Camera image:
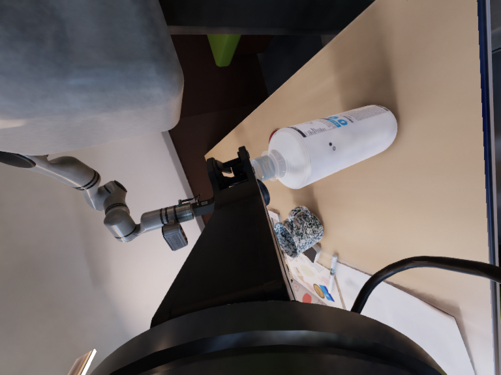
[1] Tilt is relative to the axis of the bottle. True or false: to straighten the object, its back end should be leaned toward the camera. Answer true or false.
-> false
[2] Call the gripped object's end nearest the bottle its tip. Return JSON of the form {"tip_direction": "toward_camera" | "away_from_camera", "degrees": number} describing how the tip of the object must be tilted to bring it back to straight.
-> {"tip_direction": "toward_camera", "degrees": 8}
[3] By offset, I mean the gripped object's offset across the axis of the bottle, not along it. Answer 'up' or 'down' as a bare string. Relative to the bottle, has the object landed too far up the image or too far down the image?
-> down
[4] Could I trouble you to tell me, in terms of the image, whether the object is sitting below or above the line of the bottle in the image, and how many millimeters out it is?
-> Below, 21 mm
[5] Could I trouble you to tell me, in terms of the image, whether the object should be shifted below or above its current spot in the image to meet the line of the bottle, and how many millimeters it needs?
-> Above, 21 mm
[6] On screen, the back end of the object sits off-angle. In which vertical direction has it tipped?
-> Down
